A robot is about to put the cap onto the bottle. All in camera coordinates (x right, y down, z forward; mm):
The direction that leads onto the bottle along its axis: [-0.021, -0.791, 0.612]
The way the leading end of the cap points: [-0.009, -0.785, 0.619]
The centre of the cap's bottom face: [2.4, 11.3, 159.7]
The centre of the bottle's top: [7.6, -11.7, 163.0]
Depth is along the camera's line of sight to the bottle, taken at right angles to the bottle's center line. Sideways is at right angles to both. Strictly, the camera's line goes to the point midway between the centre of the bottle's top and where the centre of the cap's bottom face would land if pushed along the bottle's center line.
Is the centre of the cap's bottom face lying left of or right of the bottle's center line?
Left

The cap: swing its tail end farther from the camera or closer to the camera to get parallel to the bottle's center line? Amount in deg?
Farther, 1 deg

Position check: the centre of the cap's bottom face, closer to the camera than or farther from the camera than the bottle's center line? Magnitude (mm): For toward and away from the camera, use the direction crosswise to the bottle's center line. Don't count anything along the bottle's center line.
Farther, 11.1 mm

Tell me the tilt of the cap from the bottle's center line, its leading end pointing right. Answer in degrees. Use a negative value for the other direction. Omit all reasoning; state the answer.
1
